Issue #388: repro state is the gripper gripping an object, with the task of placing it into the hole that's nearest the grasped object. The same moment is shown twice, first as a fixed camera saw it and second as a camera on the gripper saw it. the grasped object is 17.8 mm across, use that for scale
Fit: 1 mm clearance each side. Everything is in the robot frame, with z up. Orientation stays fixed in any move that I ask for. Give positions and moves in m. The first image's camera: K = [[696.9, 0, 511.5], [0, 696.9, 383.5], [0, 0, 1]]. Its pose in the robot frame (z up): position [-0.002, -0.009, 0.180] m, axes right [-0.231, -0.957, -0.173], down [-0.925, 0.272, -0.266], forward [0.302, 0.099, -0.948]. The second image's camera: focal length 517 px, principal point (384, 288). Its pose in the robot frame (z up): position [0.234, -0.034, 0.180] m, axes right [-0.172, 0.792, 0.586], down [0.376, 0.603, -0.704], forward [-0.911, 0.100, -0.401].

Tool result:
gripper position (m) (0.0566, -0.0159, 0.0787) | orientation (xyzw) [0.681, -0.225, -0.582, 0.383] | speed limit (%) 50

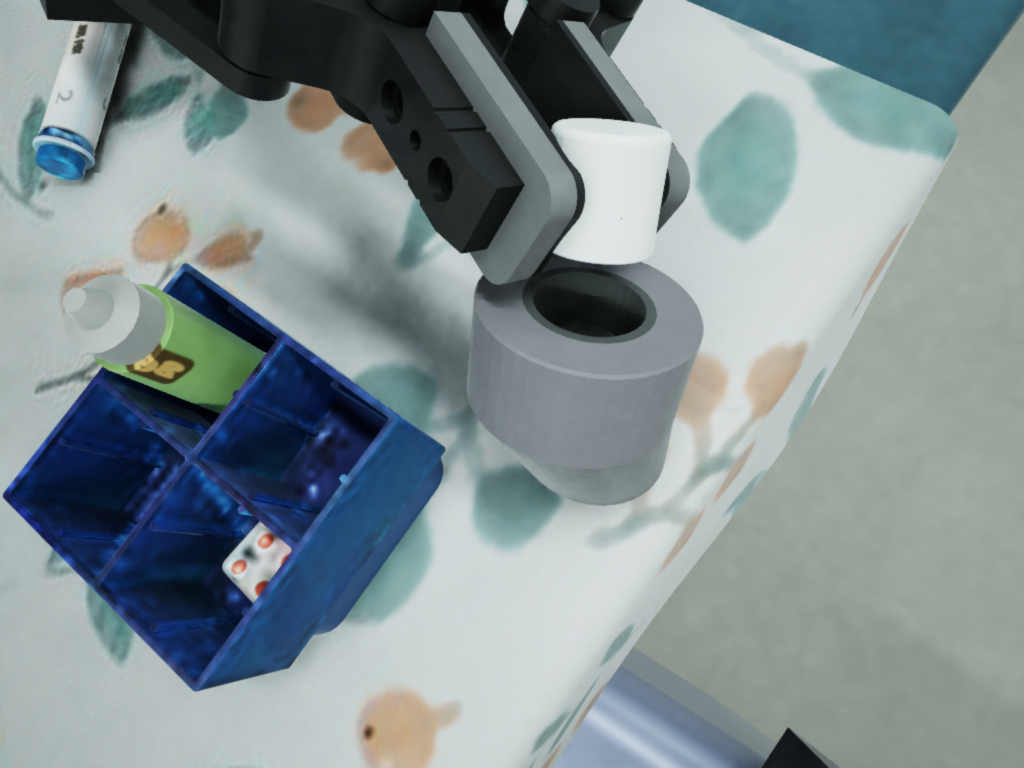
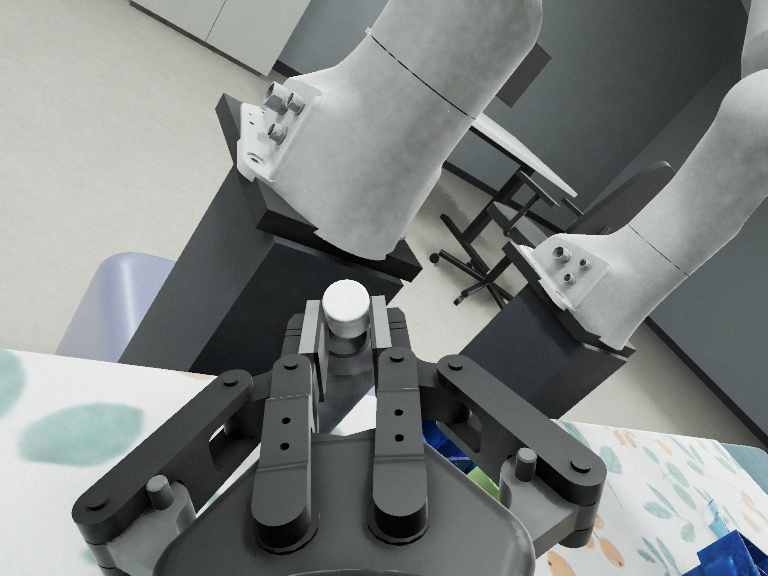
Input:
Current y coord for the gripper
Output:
-0.0159 m
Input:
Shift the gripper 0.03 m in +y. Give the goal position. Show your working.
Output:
Now at (0.0566, -0.0159, 0.0787)
Move by (0.0000, 0.0300, 0.0000)
x: 0.0566 + 0.0000 = 0.0566
y: -0.0159 + 0.0300 = 0.0141
z: 0.0787 + 0.0000 = 0.0787
=> (0.0566, 0.0141, 0.0787)
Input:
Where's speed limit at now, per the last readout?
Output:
50%
